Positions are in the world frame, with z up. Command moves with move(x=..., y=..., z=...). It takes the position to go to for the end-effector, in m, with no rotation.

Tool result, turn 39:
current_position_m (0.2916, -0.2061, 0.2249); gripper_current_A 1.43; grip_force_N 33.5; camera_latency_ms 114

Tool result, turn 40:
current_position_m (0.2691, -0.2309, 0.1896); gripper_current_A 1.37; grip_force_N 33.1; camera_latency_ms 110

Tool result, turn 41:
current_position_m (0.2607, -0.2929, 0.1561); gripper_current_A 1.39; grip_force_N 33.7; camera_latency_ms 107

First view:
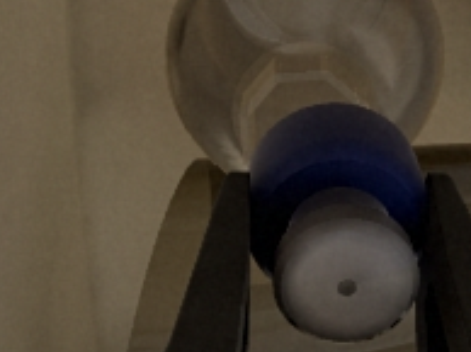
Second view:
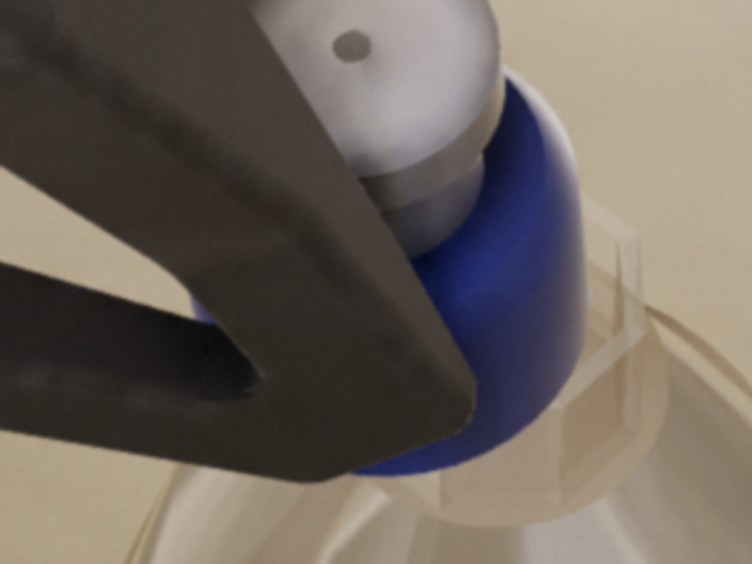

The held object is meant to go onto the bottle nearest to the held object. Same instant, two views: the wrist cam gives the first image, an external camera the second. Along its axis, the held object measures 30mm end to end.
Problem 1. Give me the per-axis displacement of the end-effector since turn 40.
(-0.0084, -0.0620, -0.0335)

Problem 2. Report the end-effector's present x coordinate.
0.2607

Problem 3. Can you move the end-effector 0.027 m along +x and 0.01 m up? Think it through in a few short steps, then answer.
Now at (0.2607, -0.2929, 0.1561)
Move by (0.0270, 0.0000, 0.0100)
x: 0.2607 + 0.0270 = 0.2877
y: -0.2929 + 0.0000 = -0.2929
z: 0.1561 + 0.0100 = 0.1661
Final answer: move(x=0.2877, y=-0.2929, z=0.1661)
